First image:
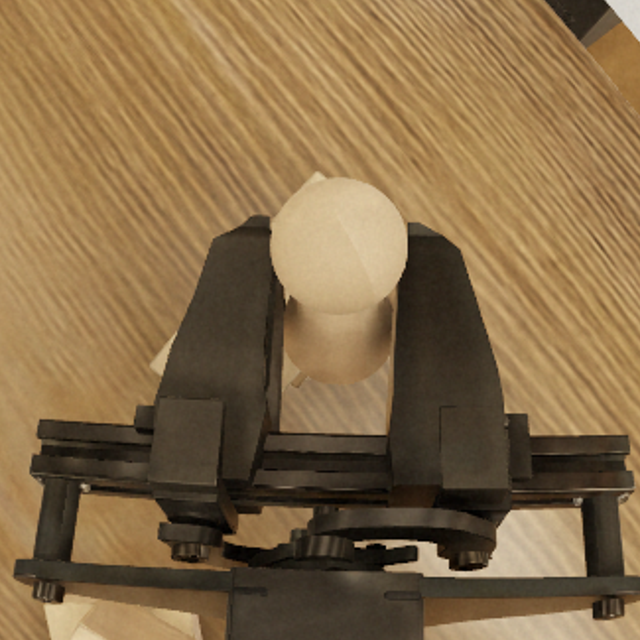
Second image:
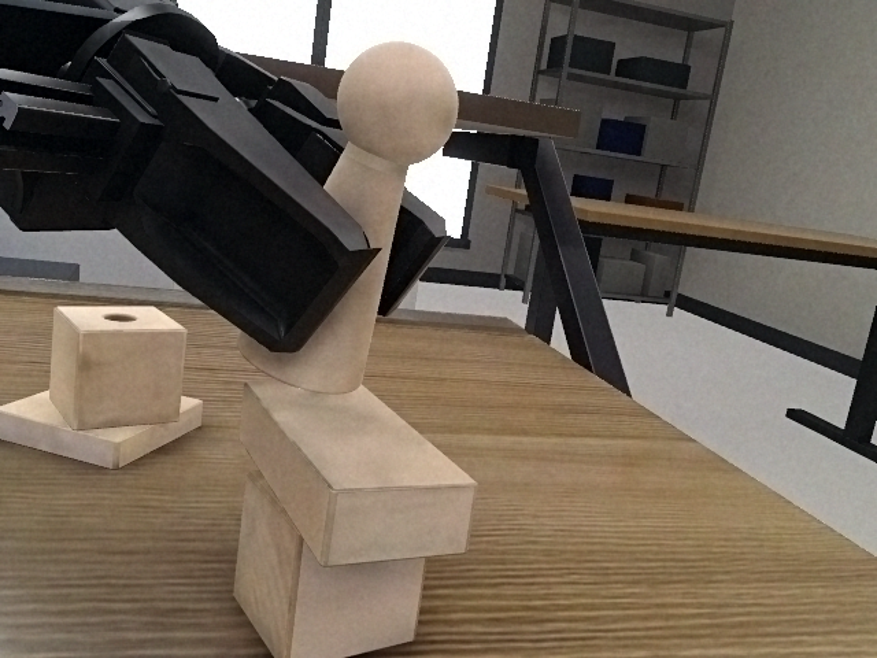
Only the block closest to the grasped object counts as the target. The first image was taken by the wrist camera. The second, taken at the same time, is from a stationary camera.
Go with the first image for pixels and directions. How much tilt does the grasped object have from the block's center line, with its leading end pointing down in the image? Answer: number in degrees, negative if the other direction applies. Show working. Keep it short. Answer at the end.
Leading end at (338, 328)
50 mm back along its center line: (339, 246)
If it were straight, that would be at (340, 334)
The difference has a component of 88.5 px up in the image
At about 6.75 px/mm, that's 88.5 / 6.75 = 13.1 mm
Its tail end leans asin(13.1 / 50) = 15° that way, so its leading end points down in the image
=> +15
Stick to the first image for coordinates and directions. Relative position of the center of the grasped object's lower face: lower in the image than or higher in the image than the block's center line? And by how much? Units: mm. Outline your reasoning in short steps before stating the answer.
Leading end at (338, 328), block at (276, 307)
Gap along the axis ≈ 15.2 mm
Pushed straight on, it lands at (338, 327)
Its miss has a component of 20.1 px down in the image
Scale that way ≈ 4.34 px/mm
Offset = 20.1 / 4.34 = 4.6 mm
=> 4.6 mm lower
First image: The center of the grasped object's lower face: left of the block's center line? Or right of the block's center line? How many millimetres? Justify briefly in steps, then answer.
Leading end at (338, 328), block at (276, 307)
Gap along the axis ≈ 15.2 mm
Pushed straight on, it lands at (338, 327)
Its miss has a component of 62.1 px right
Scale that way ≈ 4.34 px/mm
Offset = 62.1 / 4.34 = 14.3 mm
=> 14.3 mm right
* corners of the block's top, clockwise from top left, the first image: (316, 168), (408, 247), (237, 445), (146, 365)
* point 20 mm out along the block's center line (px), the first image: (269, 306)
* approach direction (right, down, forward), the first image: [-0.03, 0.04, 1.00]
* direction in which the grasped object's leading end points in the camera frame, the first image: [-0.02, 0.30, 0.95]
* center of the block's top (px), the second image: (347, 425)
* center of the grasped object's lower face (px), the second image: (299, 361)
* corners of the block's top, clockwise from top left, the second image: (242, 380), (357, 379), (481, 482), (333, 493)
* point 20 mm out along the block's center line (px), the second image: (360, 330)
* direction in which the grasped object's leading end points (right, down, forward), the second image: [-0.38, 0.88, 0.29]
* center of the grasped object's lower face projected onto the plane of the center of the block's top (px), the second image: (291, 438)
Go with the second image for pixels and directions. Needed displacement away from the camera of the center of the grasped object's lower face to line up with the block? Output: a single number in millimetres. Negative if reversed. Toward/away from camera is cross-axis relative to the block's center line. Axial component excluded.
+10.5
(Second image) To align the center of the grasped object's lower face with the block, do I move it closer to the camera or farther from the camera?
farther
